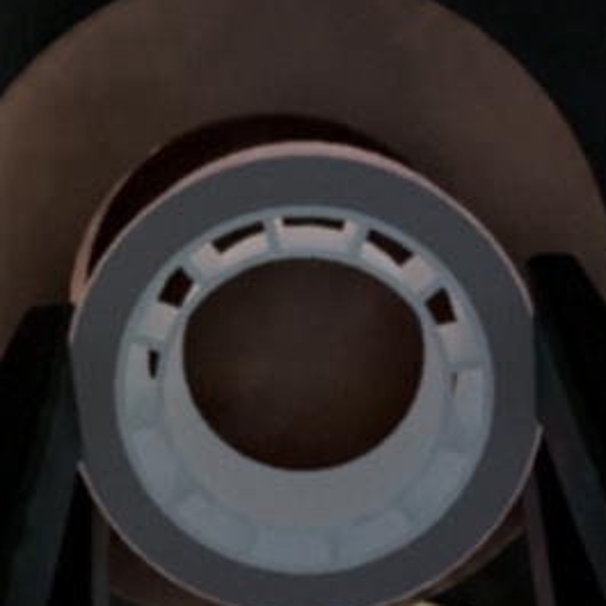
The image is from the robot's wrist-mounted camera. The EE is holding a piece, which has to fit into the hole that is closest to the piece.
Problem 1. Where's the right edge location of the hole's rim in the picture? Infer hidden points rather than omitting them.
[477, 321]
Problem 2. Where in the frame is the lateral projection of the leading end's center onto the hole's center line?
[271, 338]
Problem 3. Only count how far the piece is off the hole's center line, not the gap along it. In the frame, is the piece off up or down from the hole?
down
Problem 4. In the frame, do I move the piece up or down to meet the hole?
up
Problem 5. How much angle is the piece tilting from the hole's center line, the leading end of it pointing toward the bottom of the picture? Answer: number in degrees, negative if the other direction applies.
1
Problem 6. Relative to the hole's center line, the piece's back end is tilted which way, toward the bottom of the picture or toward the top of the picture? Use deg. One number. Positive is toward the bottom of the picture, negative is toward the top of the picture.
-1
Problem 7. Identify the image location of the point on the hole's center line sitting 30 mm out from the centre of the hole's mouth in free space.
[266, 386]
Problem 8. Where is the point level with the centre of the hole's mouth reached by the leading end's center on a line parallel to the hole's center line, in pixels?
[302, 335]
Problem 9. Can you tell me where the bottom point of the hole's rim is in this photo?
[272, 513]
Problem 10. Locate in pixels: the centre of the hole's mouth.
[272, 320]
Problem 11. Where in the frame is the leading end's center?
[303, 355]
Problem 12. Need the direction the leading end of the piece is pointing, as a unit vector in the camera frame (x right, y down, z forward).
[0.04, -0.22, 0.98]
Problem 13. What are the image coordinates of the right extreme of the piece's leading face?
[515, 357]
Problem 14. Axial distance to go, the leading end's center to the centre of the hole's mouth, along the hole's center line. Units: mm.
Unclear from nearly end-on: probably 1 to 15 mm. A look from the side would settle it.
